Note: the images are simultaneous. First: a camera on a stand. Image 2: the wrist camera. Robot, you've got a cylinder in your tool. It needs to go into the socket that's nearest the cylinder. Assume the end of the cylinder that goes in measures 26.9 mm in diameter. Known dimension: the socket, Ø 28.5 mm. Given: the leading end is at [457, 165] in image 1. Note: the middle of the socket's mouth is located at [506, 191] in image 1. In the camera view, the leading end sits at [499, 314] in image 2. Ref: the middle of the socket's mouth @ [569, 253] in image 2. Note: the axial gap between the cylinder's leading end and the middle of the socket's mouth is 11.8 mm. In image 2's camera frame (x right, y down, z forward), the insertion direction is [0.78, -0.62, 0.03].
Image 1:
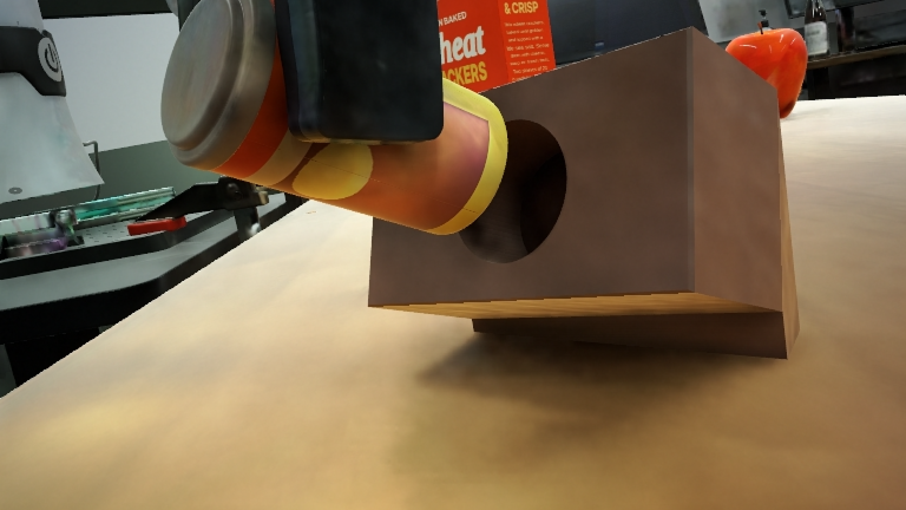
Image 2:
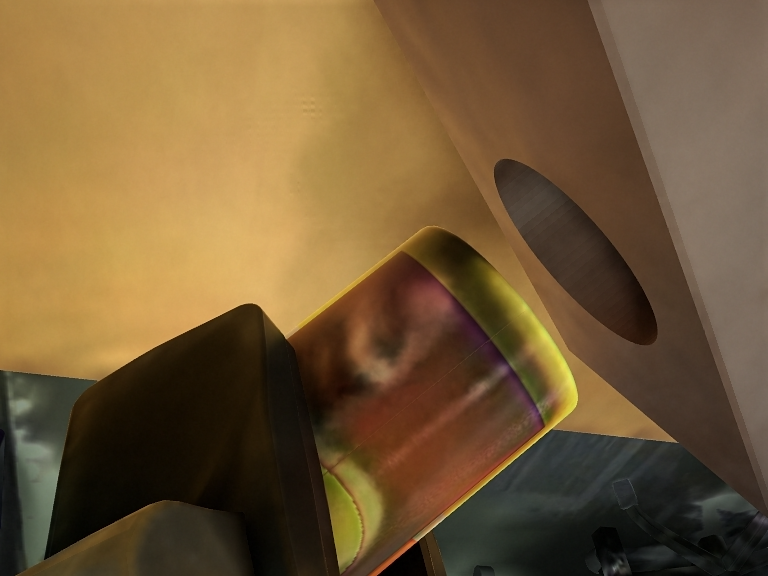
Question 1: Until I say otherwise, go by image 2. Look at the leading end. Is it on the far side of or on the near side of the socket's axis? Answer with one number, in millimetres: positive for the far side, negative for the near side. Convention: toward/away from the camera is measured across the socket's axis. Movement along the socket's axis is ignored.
-3

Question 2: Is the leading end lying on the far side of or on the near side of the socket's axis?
near side
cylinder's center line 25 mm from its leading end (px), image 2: [329, 451]
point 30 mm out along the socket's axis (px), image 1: [388, 155]
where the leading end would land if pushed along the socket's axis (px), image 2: [578, 251]
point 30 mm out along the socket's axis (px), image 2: [376, 408]
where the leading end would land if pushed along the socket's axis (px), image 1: [499, 178]
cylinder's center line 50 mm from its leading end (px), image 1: [198, 69]

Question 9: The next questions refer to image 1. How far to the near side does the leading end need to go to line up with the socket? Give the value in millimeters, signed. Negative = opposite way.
+3

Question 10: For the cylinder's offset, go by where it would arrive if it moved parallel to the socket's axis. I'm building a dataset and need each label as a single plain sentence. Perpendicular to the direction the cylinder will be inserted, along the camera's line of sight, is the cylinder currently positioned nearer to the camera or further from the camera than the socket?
It is positioned further from the camera.
